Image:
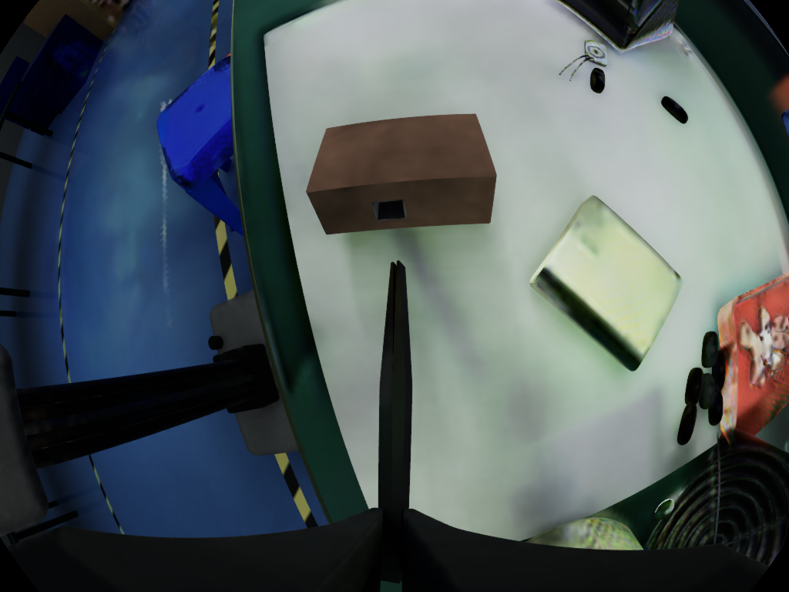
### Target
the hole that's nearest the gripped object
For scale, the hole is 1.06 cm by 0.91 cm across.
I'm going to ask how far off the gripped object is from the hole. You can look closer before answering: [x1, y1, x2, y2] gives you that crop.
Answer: [280, 140, 500, 360]
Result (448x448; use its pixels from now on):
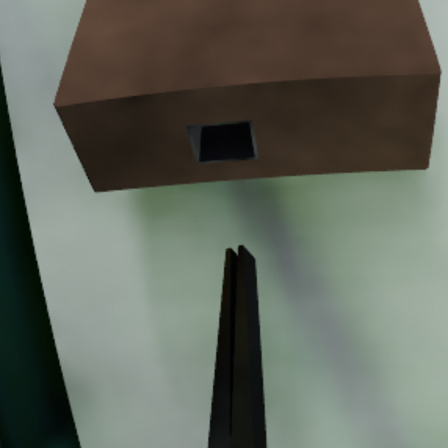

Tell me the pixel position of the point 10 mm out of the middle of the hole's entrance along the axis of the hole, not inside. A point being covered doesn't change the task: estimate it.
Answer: (221, 183)

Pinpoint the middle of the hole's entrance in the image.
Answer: (223, 142)

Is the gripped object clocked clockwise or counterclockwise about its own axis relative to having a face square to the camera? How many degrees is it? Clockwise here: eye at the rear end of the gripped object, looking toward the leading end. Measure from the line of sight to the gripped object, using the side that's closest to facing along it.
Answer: Counterclockwise, 25°

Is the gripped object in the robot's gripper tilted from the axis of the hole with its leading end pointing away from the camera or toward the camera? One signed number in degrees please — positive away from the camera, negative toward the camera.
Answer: -5

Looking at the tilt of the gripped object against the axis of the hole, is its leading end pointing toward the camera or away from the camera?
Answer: Toward

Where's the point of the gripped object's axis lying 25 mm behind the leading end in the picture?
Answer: (238, 413)

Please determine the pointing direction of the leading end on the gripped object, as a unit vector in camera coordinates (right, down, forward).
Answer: [0.02, -0.91, 0.41]

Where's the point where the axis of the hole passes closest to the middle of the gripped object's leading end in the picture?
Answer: (218, 267)

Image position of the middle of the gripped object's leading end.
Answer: (241, 253)

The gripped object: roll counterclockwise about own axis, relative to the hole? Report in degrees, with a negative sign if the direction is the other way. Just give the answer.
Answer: 17

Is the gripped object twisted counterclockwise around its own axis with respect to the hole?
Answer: Yes

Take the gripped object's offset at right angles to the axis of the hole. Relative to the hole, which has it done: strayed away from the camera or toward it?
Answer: toward

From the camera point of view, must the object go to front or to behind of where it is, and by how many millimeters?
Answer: To behind, 3.8 mm

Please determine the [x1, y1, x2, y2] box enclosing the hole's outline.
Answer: [190, 122, 255, 162]

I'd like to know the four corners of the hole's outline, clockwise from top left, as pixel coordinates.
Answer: (190, 127), (249, 122), (255, 157), (199, 162)
